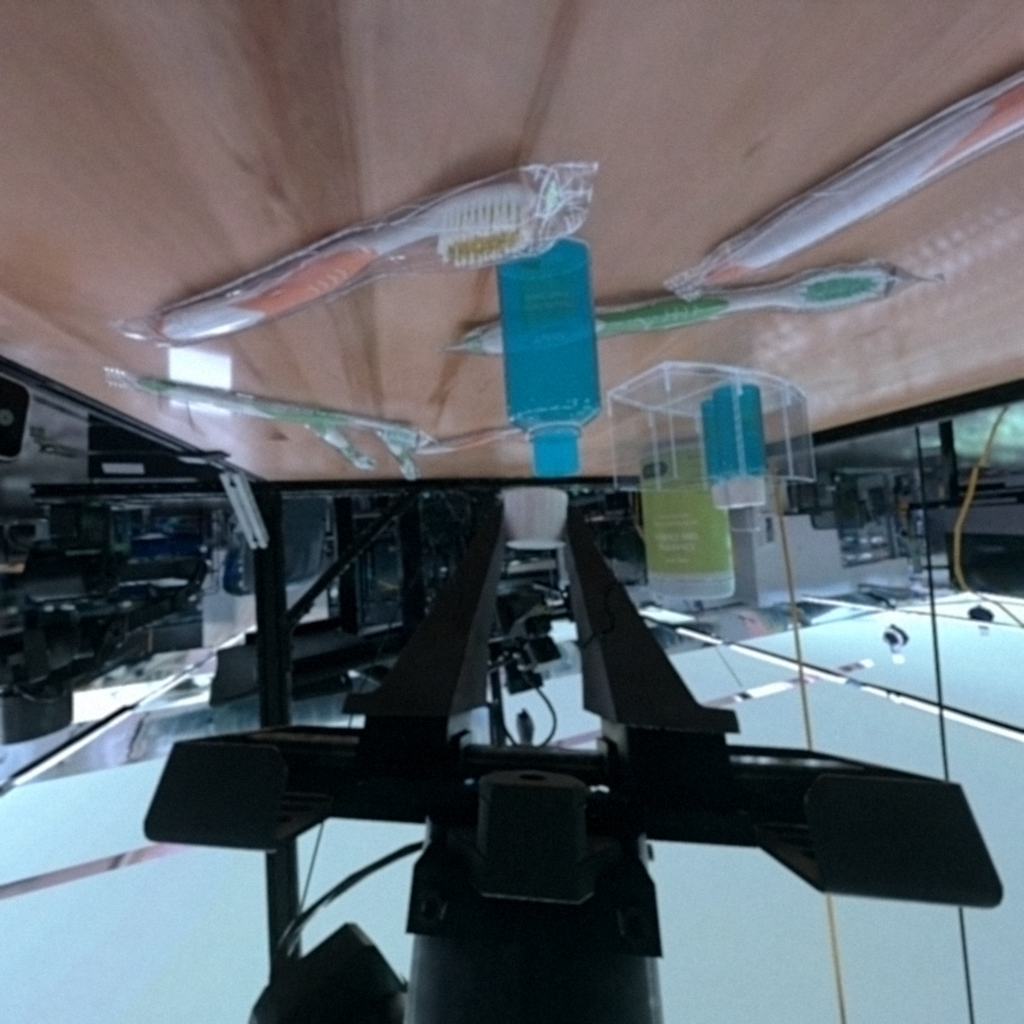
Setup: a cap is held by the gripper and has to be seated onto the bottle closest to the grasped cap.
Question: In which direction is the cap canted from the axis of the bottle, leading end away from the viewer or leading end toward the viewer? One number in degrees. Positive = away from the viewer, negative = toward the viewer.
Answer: 10
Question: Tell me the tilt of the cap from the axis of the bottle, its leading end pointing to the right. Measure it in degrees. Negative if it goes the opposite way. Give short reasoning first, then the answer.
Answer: Leading end at (535, 496)
10 mm back along its center line: (535, 522)
If it were straight, that would be at (537, 523)
The difference has a component of 1.5 px to the left
At about 2.71 px/mm, that's 1.5 / 2.71 = 0.6 mm
Its rear end leans asin(0.6 / 10) = 3° that way, so its leading end points to the right
Answer: 3
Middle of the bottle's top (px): (557, 473)
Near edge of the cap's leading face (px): (534, 487)
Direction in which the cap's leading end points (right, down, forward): [0.01, -0.98, 0.22]
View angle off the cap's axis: 75°
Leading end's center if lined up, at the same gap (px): (559, 495)
